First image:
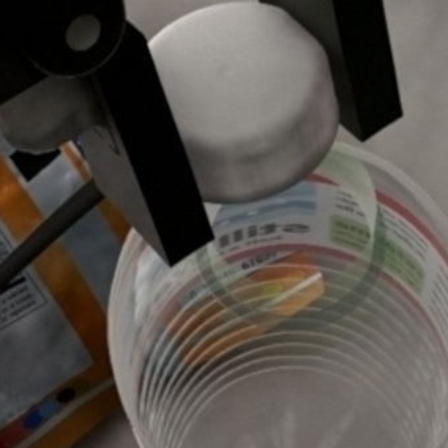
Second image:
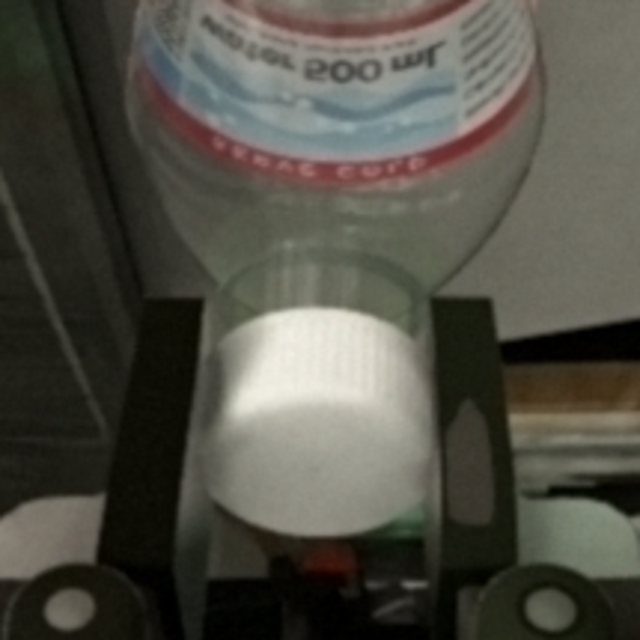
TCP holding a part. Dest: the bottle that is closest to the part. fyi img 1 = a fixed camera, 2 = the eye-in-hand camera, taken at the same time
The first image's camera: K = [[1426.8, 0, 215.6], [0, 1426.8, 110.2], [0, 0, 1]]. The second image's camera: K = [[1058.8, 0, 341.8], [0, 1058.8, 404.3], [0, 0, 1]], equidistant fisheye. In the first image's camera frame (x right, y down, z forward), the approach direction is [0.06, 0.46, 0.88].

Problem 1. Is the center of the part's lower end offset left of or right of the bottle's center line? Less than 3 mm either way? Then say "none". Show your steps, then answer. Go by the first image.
Leading end at x=240, y=124, bottle at x=289, y=235
Gap along the axis ≈ 17.0 mm
Pushed straight on, it lands at x=245, y=176
Its miss has a component of 39.9 px left
Scale that way ≈ 6.86 px/mm
Offset = 39.9 / 6.86 = 5.8 mm
Answer: left

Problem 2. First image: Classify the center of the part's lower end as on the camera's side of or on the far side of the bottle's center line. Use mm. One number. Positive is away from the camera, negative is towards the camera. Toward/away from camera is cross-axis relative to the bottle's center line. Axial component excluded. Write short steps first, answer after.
The first image: leading end at x=240, y=124, bottle at x=289, y=235
The second image: leading end at x=318, y=393, bottle at x=323, y=314
Let g be the gap along the axis, d the offset away from the first image's camera, and s the offset to the right in the first image
s ≈ -5.8 mm
In the first image it looks 15.4 mm out along the axis: 0.38 g + 0.92 d + 0.03 s = 15.4
In the second image it looks 9.0 mm out along the axis: 0.87 g - 0.43 d + 0.25 s = 9.0
Solving: g = 16.9 mm, d = 9.9 mm
Answer: +9.9

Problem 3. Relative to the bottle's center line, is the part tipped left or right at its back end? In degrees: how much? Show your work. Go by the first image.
Leading end at x=240, y=124
10 mm back along its center line: x=227, y=76
If it were straight, that would be at x=236, y=89
The difference has a component of 8.9 px left
At about 7.62 px/mm, that's 8.9 / 7.62 = 1.2 mm
Its back end leans asin(1.2 / 10) = 7° that way, so its leading end points right
Answer: left, 7°

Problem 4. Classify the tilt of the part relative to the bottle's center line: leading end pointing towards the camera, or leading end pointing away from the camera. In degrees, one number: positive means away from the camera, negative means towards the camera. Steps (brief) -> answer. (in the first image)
If it were straight, the part would be seen about 27° from end-on
It's seen about 41° from end-on
Its back end leans 41 - 27 = 14° away from the camera, so its leading end points towards the camera
Answer: -14
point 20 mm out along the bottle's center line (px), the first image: x=287, y=177
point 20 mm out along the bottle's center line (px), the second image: x=316, y=456
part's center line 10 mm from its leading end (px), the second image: x=316, y=464
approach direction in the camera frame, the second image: [0.03, -0.90, 0.43]
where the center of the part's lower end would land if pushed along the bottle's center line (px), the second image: x=325, y=267
